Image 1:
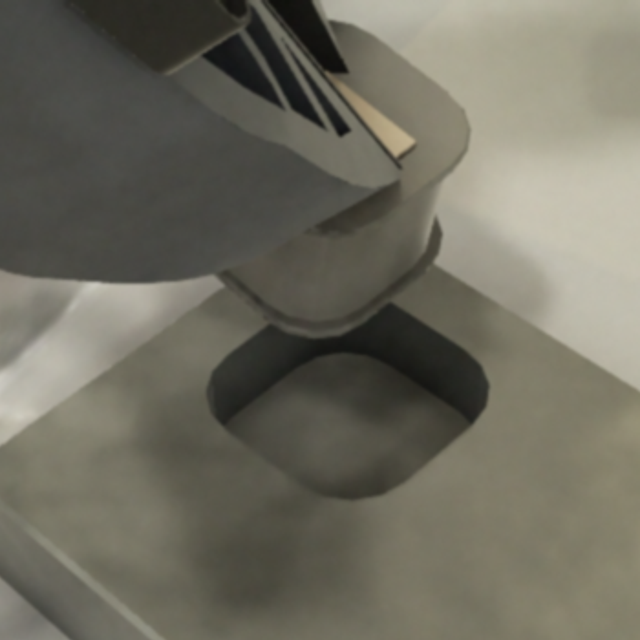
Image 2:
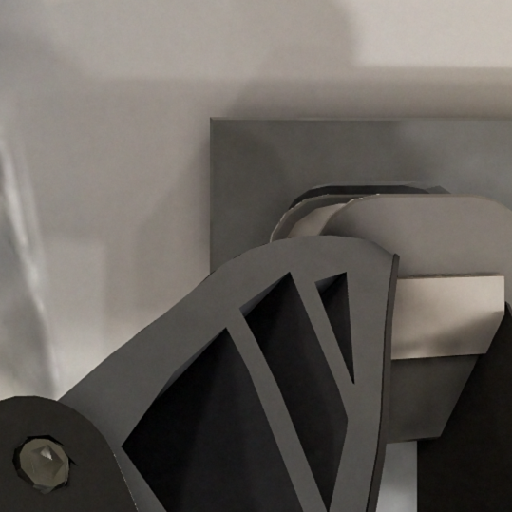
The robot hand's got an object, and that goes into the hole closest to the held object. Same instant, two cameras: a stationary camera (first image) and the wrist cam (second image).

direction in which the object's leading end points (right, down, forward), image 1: [-0.09, 0.53, 0.84]
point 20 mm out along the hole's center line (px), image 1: x=348, y=277
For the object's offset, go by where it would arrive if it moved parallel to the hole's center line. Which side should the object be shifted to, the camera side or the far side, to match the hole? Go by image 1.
The camera side, 3.2 mm.
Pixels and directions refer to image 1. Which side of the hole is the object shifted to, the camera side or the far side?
The far side, 3.2 mm.
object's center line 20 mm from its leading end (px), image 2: x=428, y=316
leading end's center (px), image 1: x=311, y=232
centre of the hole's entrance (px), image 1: x=347, y=388
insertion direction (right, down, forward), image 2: [-0.14, 0.09, 0.99]
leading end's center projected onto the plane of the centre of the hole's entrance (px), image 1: x=313, y=371
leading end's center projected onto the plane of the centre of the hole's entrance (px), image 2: x=344, y=287
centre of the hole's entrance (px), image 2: x=378, y=282
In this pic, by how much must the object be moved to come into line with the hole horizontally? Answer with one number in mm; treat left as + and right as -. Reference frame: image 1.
-4.4 mm
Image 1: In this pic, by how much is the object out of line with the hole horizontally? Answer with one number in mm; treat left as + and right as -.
+4.4 mm
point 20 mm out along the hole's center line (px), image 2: x=401, y=290
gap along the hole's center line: 24.6 mm
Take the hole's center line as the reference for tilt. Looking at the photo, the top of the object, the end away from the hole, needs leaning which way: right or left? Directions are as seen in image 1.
left
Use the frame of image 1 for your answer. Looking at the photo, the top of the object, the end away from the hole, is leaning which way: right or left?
right
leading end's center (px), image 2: x=367, y=298
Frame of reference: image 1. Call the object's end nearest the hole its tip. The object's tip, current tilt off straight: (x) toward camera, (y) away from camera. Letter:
y
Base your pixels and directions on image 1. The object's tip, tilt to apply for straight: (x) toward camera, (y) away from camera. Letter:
x
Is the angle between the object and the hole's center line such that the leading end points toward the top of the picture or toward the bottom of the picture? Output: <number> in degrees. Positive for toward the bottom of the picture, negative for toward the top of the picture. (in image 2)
-2
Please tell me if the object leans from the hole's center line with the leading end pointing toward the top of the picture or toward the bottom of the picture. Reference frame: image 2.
up
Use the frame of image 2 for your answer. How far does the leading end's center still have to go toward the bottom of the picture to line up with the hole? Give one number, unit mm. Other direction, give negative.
-0.8
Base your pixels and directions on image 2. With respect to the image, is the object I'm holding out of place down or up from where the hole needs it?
down
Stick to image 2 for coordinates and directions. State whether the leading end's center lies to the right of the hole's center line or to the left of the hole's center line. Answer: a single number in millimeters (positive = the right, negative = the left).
-5.4
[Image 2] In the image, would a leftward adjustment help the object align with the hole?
No
